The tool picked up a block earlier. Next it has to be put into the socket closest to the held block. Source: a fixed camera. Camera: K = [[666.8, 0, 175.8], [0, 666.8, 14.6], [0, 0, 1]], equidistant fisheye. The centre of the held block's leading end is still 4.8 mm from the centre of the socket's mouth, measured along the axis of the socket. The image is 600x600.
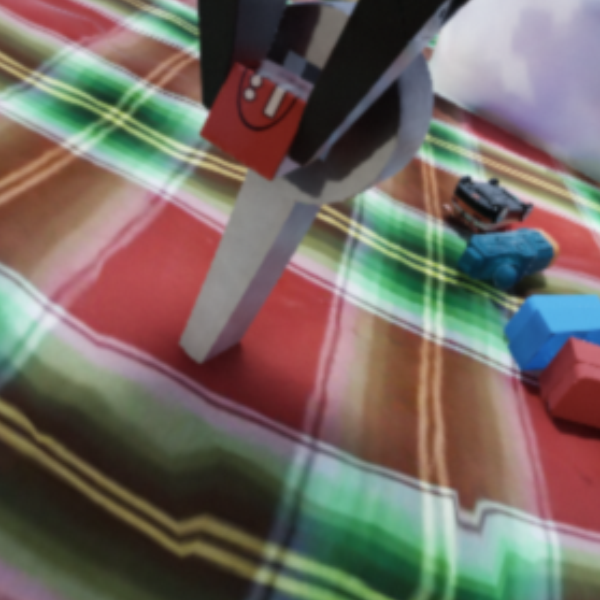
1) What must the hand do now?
Swing the block's back end 12° further from the camera, pivoting on its leading end. Shift the block 2.9 mm nearer to the camera. Then slide it straight in.

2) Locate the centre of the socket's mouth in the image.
[306, 105]

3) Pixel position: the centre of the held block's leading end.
[284, 112]

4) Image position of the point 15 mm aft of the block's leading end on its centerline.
[256, 120]

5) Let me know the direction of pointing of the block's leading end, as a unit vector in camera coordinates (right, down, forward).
[0.50, 0.04, 0.87]

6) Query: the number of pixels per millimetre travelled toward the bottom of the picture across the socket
4.6

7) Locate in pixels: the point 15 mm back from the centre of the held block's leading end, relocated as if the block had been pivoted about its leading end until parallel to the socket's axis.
[243, 122]

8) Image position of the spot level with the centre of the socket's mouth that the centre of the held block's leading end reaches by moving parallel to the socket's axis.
[296, 109]
